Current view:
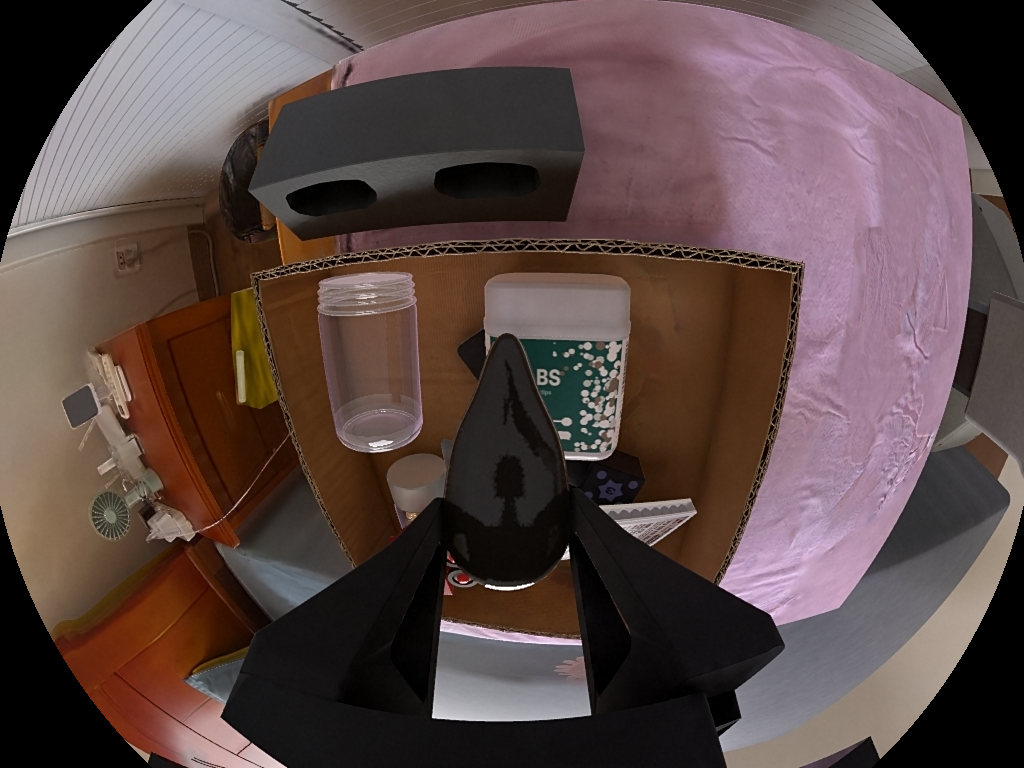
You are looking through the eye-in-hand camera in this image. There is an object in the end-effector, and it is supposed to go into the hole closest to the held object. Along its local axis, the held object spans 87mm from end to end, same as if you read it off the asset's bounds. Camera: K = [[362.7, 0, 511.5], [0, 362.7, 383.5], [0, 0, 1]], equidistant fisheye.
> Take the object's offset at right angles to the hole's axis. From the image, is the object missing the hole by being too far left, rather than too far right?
No
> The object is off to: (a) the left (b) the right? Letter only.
b
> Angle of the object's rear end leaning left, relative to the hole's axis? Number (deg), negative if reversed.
+1.1
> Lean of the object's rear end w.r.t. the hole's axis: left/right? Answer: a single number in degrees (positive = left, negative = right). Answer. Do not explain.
+1.1
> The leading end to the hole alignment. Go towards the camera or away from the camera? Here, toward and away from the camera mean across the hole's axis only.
towards
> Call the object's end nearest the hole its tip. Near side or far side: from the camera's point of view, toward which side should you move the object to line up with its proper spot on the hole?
Near side
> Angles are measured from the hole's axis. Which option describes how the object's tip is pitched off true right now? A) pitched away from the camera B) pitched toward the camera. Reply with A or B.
A
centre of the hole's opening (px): (487, 181)
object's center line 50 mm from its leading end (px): (507, 481)
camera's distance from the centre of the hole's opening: 14.6 cm
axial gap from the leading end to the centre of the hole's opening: 59.5 mm
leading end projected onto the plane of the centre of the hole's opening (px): (505, 193)
